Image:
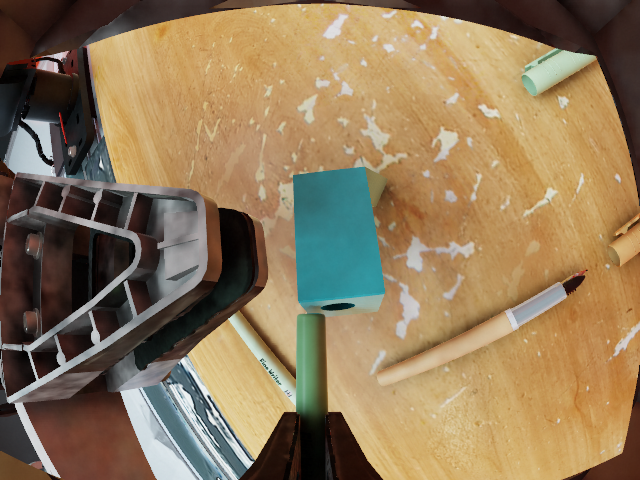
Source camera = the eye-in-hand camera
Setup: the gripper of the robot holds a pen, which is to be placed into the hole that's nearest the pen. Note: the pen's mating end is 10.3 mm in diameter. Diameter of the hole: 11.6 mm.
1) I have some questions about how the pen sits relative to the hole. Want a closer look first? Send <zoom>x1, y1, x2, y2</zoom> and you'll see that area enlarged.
<zoom>230, 260, 370, 400</zoom>
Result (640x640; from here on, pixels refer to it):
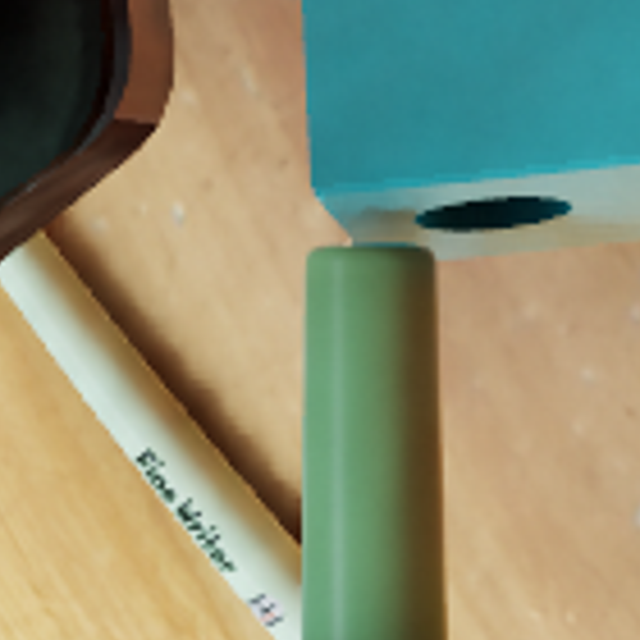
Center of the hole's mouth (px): (493, 215)
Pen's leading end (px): (370, 245)
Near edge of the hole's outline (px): (495, 198)
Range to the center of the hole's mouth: 10.4 cm
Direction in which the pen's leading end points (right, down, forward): [-0.01, -0.96, 0.27]
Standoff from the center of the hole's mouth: 2.1 mm
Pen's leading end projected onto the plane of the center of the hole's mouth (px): (368, 216)
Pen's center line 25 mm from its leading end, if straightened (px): (394, 598)

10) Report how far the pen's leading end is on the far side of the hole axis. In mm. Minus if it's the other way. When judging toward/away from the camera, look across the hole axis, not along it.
-2.8

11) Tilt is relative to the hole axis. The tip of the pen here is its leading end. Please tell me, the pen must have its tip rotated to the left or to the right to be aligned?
To the left.

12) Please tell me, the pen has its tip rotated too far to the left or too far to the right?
Too far to the right.

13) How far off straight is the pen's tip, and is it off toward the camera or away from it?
9°, toward the camera

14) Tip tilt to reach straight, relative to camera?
9° away from the camera.
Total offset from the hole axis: 9.3 mm
